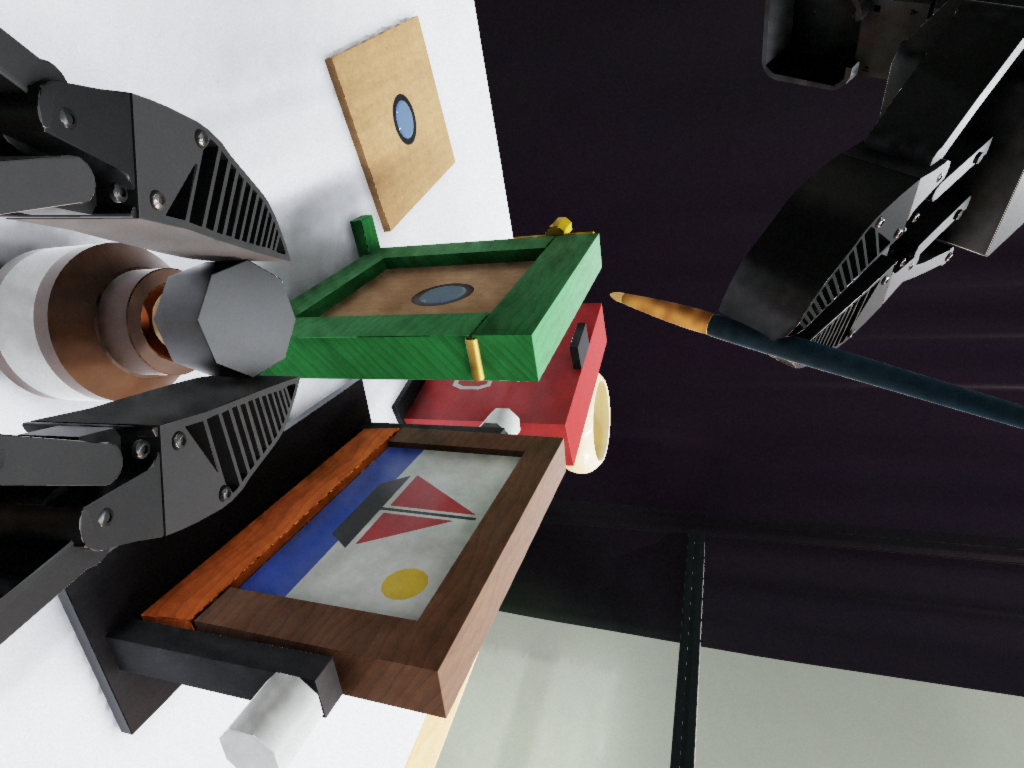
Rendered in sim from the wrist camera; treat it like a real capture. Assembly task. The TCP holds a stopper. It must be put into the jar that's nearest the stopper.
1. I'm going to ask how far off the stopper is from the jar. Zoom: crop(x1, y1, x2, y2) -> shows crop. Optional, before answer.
crop(0, 180, 350, 530)
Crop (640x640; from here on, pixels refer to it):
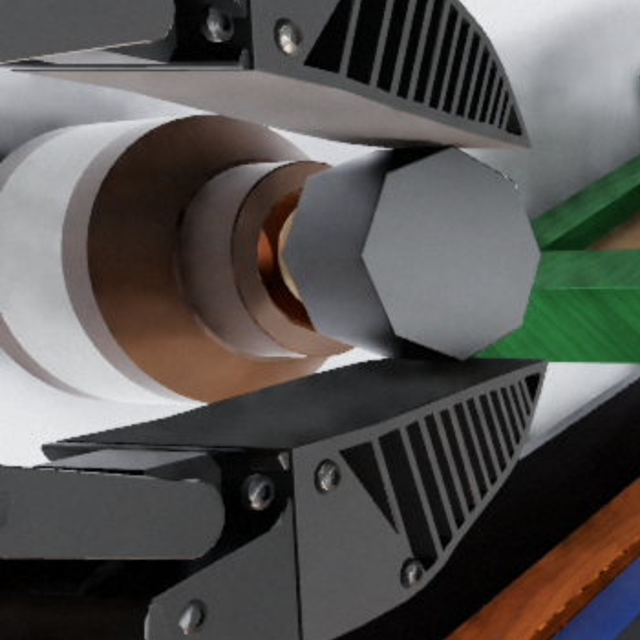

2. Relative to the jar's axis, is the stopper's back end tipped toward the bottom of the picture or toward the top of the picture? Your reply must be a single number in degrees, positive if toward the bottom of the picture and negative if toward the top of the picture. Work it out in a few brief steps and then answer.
Leading end at (334, 255)
20 mm back along its center line: (418, 254)
If it were straight, that would be at (432, 253)
The difference has a component of 1.5 px toward the bottom of the picture
At about 6.53 px/mm, that's 1.5 / 6.53 = 0.2 mm
Its back end leans asin(0.2 / 20) = 1° that way, so its leading end points toward the top of the picture
=> 1

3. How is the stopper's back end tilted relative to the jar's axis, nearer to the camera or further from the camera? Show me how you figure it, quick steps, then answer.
If it were straight, the stopper would be seen about 42° from end-on
It's seen about 34° from end-on
Its back end leans 42 - 34 = 8° nearer to the camera, so its leading end points further from the camera
=> Nearer

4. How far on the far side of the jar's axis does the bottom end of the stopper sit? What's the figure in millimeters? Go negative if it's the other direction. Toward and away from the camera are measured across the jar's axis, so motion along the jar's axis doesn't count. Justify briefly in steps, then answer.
Leading end at (334, 255), jar at (321, 259)
Gap along the axis ≈ 14.2 mm
Pushed straight in, it lands at (269, 257)
Its miss has a component of 51.5 px nearer to the camera
Scale that way ≈ 5.1 px/mm
Offset = 51.5 / 5.1 = 10.1 mm
=> -10.1
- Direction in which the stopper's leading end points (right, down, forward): [-0.89, -0.04, 0.46]
